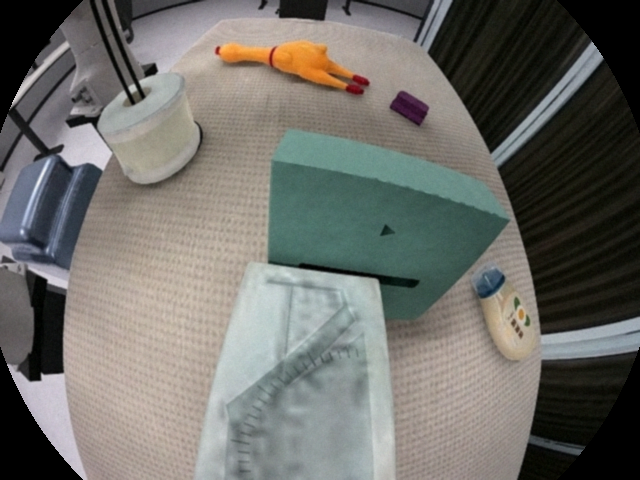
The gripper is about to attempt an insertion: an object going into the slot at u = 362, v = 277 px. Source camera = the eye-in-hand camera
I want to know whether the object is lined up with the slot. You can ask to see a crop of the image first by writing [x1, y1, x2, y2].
[140, 100, 520, 480]
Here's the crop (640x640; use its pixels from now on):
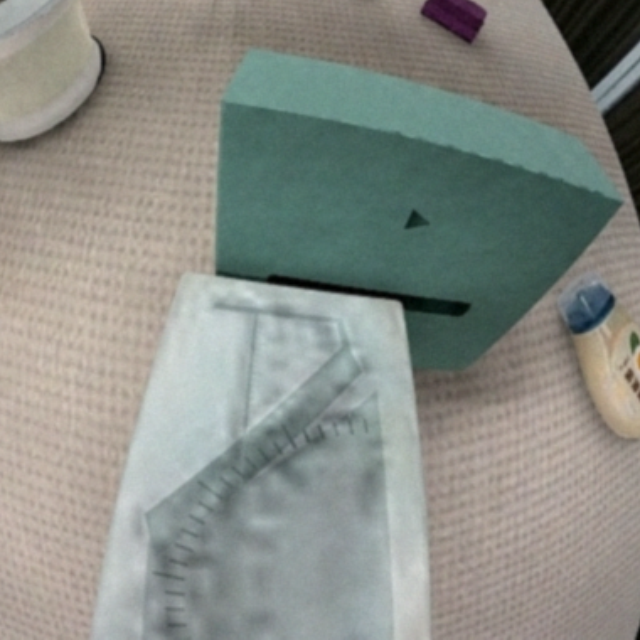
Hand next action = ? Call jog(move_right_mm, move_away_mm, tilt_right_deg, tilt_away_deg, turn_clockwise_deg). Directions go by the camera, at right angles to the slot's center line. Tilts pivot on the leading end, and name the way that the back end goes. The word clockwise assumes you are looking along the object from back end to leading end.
jog(29.5, 10.4, -1, 6, 2)
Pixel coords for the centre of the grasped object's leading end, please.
(293, 290)
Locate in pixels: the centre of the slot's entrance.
(374, 298)
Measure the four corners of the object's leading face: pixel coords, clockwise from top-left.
(184, 268), (402, 298), (396, 309), (185, 280)
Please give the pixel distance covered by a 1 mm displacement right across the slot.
2.6
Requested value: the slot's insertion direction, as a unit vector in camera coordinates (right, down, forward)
[0.06, -0.72, 0.69]
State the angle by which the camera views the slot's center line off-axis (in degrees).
55.2°
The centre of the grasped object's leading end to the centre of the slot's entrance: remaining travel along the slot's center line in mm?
4.4 mm
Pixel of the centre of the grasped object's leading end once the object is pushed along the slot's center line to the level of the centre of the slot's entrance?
(294, 280)
